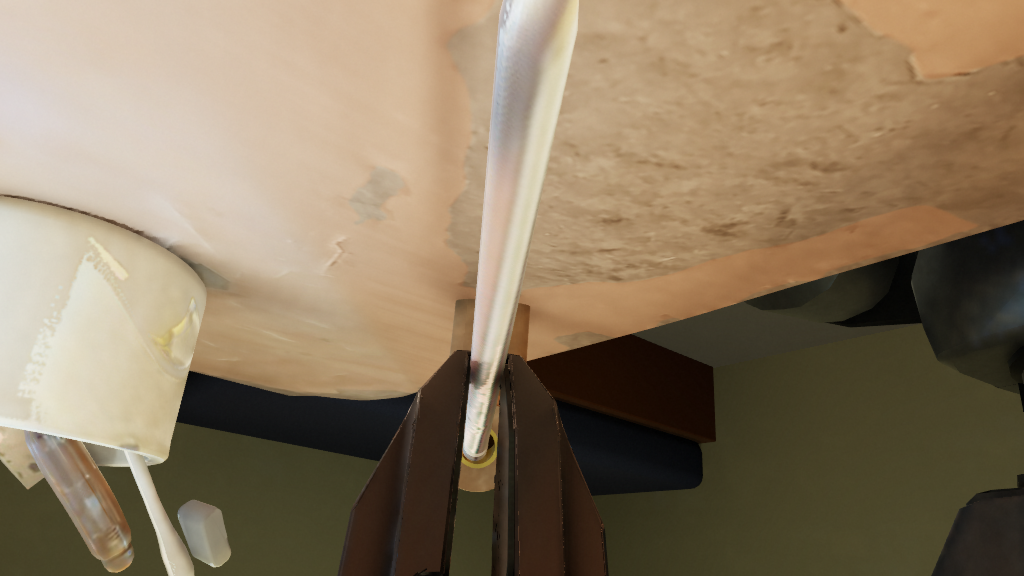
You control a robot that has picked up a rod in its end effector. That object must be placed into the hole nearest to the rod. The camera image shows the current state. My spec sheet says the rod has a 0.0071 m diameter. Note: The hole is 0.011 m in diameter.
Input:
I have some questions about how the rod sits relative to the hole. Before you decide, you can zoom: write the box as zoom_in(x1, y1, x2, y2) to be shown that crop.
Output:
zoom_in(420, 410, 540, 530)
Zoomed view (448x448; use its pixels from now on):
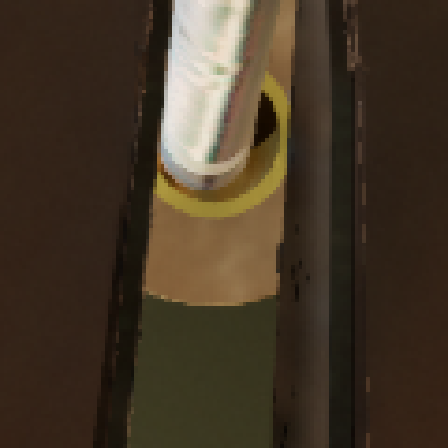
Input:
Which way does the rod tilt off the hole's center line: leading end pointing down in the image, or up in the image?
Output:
down
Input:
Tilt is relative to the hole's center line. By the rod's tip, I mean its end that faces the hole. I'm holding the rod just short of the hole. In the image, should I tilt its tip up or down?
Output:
Up
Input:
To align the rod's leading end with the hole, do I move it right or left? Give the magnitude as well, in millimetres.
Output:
0.0 mm
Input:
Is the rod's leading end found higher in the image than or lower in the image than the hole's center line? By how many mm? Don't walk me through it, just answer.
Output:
higher, 1.5 mm
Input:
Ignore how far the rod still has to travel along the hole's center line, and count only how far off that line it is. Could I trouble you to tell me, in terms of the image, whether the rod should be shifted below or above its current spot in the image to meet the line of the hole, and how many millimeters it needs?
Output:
Below, 1.5 mm
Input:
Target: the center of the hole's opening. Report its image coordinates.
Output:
(213, 134)
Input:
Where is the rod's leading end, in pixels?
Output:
(204, 144)
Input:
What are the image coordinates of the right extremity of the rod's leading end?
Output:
(250, 145)
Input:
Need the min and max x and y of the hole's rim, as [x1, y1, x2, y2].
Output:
[147, 67, 280, 202]
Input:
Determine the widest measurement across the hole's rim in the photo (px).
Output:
135 px
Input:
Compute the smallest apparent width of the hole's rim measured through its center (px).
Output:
132 px
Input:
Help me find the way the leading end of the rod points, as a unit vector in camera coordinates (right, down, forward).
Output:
[-0.08, 0.43, 0.90]
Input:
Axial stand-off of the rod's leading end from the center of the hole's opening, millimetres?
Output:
Can't tell exactly when looking along the axis: roughly 3 to 27 mm. A look from the side would help.
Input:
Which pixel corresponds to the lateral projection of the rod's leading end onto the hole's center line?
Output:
(205, 164)
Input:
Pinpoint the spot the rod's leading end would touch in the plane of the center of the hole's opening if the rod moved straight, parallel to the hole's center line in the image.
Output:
(213, 116)
